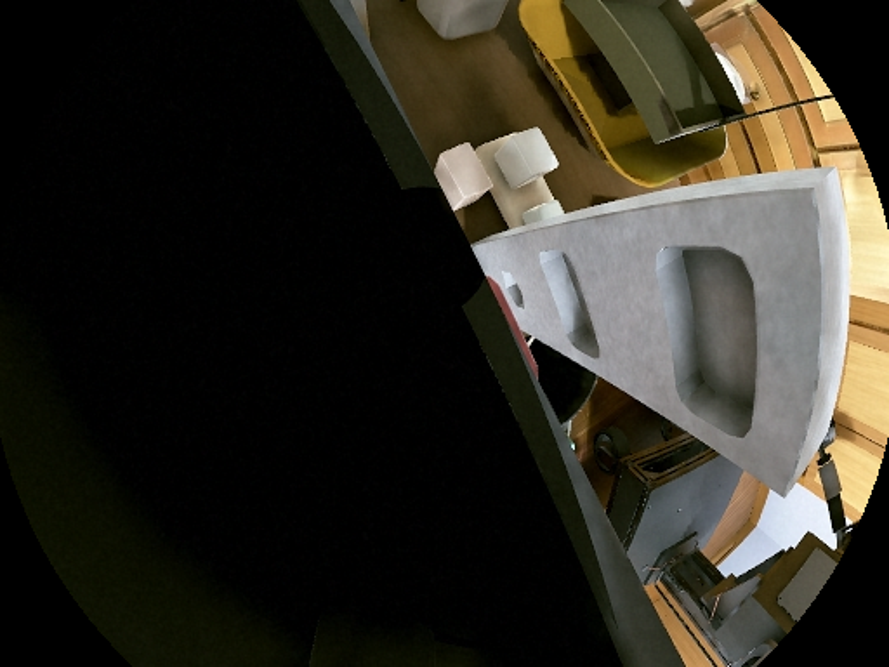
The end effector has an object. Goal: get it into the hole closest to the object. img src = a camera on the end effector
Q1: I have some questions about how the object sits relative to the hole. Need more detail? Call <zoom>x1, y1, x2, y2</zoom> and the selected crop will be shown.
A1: <zoom>430, 180, 680, 430</zoom>
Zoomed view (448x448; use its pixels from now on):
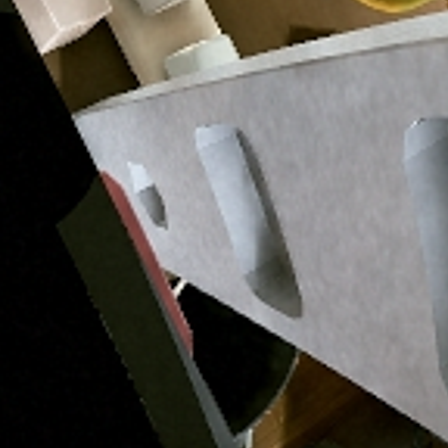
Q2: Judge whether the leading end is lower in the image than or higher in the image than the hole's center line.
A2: Higher
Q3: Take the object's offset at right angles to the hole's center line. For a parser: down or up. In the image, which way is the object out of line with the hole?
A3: up
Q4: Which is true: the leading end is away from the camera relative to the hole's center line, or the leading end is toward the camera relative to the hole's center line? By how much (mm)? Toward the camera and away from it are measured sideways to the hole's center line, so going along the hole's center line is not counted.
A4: 10.6 mm toward
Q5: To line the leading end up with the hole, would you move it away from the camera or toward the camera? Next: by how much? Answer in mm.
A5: 10.6 mm away
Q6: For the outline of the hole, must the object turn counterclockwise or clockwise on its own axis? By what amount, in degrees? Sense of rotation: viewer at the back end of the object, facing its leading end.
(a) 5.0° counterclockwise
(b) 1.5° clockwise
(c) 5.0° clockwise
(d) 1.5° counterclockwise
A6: c
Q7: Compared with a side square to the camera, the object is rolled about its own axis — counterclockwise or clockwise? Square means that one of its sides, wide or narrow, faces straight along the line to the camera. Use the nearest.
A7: Clockwise
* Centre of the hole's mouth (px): (249, 222)
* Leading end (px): (149, 258)
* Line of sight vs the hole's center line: 66.1°
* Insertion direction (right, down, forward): [0.90, -0.44, 0.02]
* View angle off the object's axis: 77.7°
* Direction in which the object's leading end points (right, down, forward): [0.88, -0.47, 0.01]
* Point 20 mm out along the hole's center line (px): (178, 259)
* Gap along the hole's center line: 28.6 mm
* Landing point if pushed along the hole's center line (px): (259, 201)
